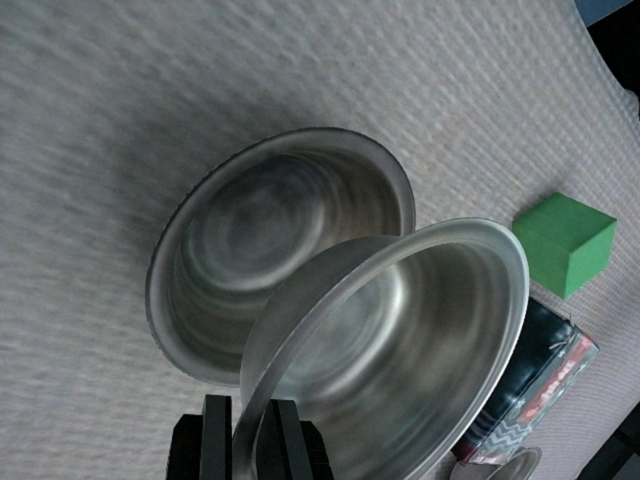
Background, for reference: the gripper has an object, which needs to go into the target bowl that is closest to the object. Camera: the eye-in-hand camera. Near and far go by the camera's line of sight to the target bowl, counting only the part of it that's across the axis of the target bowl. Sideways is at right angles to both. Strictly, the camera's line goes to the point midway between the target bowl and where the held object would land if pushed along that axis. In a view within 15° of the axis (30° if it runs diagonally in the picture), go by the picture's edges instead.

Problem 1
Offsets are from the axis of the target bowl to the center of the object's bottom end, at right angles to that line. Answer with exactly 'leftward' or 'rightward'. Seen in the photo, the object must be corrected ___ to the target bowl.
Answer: rightward

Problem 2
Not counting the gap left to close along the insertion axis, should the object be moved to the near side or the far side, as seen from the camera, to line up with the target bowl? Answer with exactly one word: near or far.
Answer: near

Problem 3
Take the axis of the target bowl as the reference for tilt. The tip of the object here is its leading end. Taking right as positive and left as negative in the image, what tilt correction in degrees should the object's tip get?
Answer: 5°

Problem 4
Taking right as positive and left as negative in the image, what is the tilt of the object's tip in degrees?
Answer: -5°

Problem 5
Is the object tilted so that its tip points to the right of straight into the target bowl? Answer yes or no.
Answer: no
